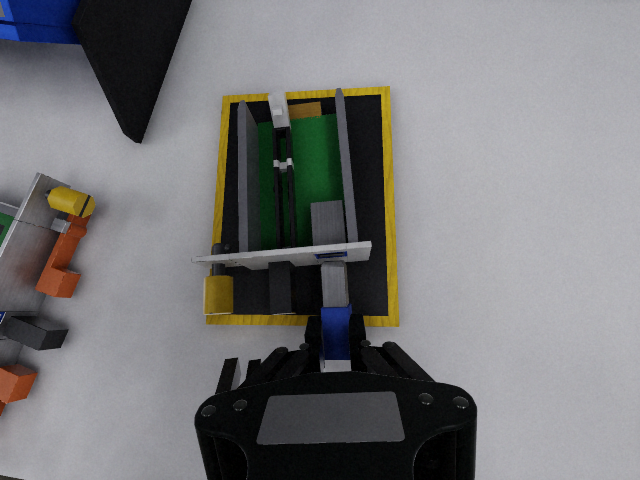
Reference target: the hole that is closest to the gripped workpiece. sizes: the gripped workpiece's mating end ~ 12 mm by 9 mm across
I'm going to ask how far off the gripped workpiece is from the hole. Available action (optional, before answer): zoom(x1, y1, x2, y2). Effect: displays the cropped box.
zoom(270, 220, 400, 350)
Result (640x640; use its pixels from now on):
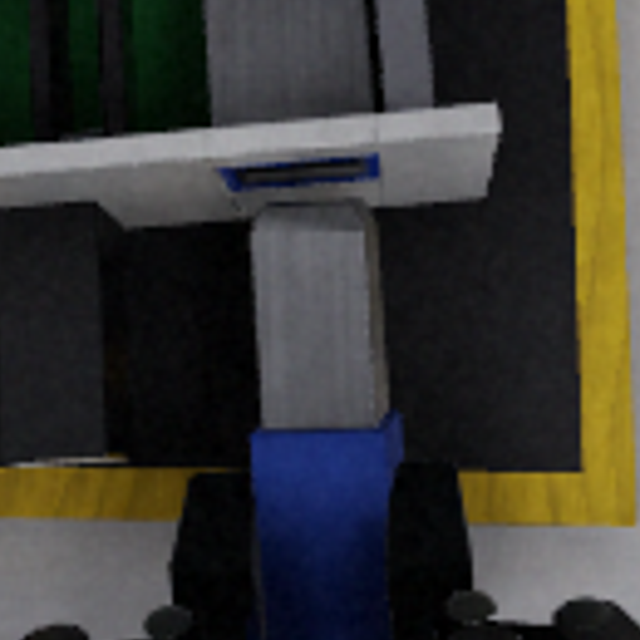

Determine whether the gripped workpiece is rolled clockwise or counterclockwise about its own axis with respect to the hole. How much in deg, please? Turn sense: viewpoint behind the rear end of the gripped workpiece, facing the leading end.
8 degrees counterclockwise

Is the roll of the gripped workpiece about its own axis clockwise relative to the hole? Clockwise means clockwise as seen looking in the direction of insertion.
no

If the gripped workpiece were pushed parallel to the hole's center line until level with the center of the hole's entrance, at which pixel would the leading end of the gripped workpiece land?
[309, 167]

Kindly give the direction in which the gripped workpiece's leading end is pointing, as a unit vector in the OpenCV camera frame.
[-0.07, -1.00, 0.02]

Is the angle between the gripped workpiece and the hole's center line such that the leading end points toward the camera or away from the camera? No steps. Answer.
toward

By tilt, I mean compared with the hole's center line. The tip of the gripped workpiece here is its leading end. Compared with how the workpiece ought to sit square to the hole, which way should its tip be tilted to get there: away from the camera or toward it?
Away from the camera

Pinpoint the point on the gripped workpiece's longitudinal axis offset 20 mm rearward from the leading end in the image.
[324, 392]

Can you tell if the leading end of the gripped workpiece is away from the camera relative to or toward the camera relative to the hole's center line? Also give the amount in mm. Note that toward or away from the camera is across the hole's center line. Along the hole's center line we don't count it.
Hard to tell from this view: somewhere between 12.0 mm toward and 0.0 mm. I'd look again from closer, or from another side.

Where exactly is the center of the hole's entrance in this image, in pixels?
[300, 174]

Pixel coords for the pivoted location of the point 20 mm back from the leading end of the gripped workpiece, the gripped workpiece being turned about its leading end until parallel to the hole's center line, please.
[327, 394]

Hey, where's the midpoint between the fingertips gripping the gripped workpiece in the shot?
[330, 537]

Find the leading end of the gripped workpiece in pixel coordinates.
[312, 201]

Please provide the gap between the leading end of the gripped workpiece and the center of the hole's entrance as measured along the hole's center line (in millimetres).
3.7
